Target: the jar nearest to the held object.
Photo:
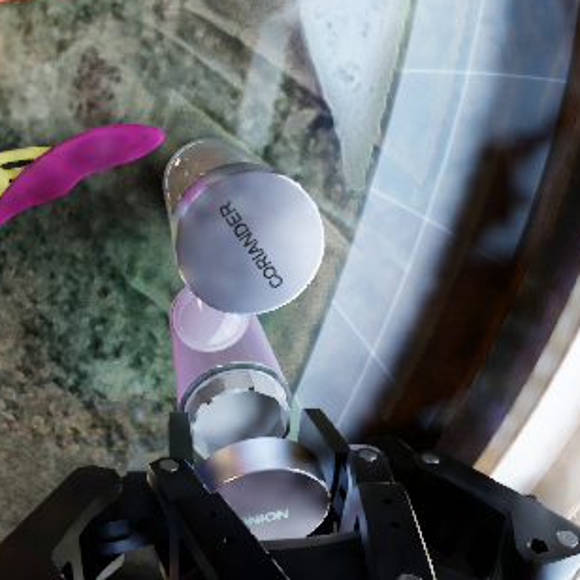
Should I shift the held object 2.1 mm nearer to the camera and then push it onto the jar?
Yes. It's already straight, so go ahead.

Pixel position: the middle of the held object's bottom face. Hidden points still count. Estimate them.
[255, 486]

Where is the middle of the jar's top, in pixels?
[240, 429]

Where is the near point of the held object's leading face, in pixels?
[243, 440]

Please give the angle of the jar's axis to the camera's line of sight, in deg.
42.8°

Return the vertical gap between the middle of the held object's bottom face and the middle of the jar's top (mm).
25.8 mm

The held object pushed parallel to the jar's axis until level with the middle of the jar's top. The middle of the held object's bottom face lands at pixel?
[242, 433]
